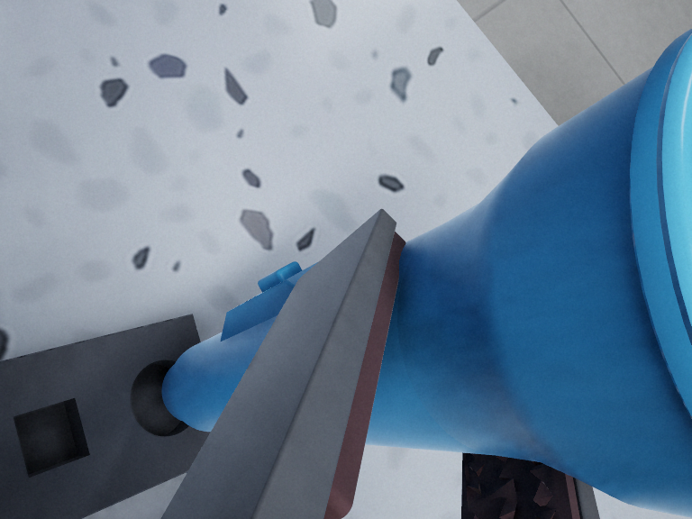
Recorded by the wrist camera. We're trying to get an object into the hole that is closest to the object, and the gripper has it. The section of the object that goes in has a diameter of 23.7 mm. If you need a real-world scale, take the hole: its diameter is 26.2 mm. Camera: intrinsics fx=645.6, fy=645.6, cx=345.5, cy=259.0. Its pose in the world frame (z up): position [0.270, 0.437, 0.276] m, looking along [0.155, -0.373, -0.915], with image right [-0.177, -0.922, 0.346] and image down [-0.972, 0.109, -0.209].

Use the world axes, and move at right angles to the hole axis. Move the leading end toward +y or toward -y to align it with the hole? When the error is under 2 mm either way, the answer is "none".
+y

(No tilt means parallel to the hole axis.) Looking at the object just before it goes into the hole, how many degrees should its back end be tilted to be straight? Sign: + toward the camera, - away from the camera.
-12°

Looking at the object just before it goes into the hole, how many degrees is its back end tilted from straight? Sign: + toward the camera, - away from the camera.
+12°

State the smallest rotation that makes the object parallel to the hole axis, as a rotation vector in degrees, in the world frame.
[12, 1, 0]

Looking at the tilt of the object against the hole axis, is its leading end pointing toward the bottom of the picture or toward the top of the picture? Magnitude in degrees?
0°

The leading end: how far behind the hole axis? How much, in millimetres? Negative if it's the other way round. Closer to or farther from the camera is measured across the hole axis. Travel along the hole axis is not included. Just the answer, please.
9

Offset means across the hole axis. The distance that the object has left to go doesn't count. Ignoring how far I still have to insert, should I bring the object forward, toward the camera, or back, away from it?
I should bring it forward.

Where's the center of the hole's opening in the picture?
(166, 397)

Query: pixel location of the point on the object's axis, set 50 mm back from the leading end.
(243, 379)

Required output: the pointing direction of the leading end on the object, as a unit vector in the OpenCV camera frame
[-0.49, 0.23, 0.84]

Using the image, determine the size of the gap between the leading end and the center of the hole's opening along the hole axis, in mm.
3 mm

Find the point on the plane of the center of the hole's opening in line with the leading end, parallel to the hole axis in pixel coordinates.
(189, 390)

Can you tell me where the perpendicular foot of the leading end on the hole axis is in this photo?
(170, 396)
